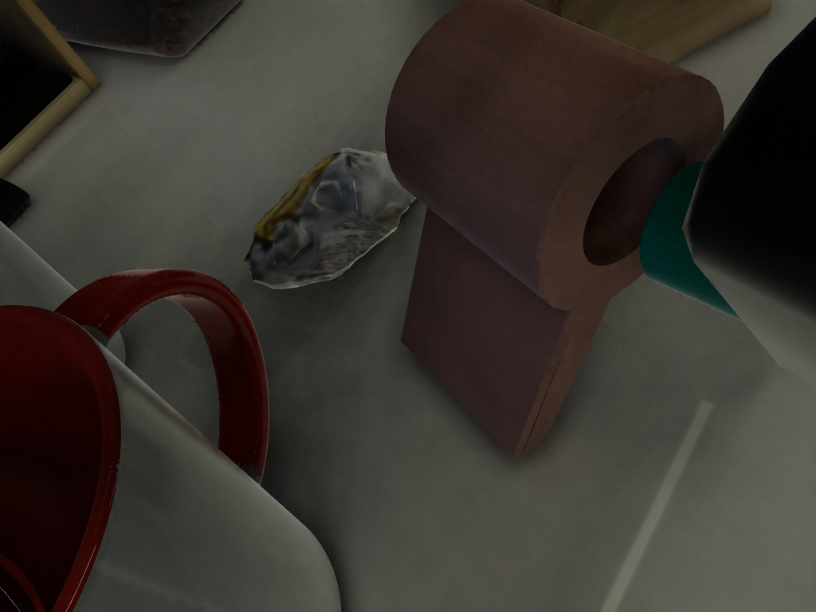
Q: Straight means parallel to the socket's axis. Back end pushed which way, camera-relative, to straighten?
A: Away from the camera.
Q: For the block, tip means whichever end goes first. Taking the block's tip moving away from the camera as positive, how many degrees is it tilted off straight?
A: 4.9°
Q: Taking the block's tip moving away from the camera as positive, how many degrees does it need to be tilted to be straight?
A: -4.9°
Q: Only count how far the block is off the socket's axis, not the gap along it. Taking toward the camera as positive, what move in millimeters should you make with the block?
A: 8.1 mm
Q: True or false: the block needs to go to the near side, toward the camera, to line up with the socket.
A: True
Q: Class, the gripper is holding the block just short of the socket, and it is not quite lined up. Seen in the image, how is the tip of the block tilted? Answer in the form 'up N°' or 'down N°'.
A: down 9.0°
